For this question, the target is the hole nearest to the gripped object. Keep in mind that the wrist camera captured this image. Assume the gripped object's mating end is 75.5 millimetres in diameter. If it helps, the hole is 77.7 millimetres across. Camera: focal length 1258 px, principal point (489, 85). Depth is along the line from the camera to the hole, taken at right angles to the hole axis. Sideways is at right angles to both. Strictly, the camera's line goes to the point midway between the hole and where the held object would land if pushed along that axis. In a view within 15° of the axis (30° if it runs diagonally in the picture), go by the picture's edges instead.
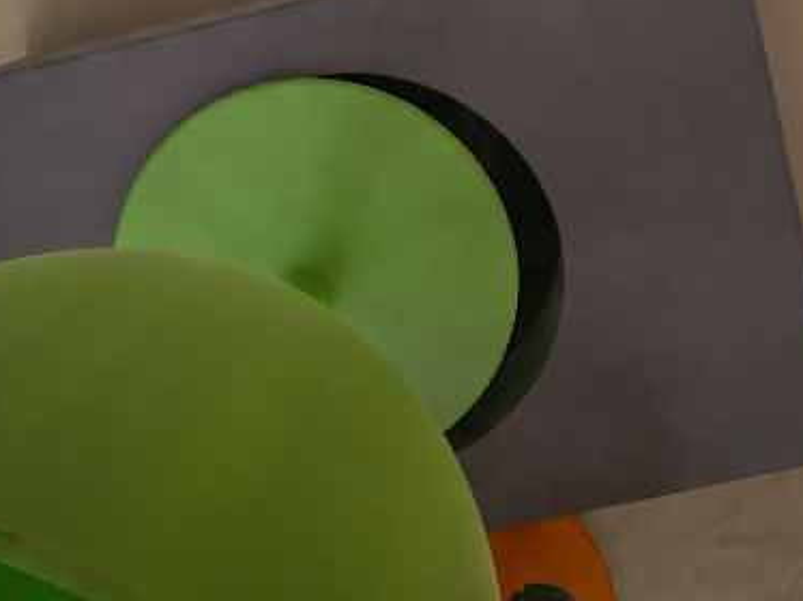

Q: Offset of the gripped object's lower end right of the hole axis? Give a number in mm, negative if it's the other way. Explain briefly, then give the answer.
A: Leading end at (315, 278), hole at (356, 278)
Gap along the axis ≈ 0.8 mm
Pushed straight in, it lands at (316, 276)
Its miss has a component of 36.4 px left
Scale that way ≈ 5.36 px/mm
Offset = 36.4 / 5.36 = 6.8 mm
Answer: -6.8
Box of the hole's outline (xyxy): [150, 73, 564, 474]
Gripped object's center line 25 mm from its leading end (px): (289, 323)
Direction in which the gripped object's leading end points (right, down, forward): [0.04, -0.15, 0.99]
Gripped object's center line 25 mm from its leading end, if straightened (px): (290, 323)
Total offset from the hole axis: 7.5 mm
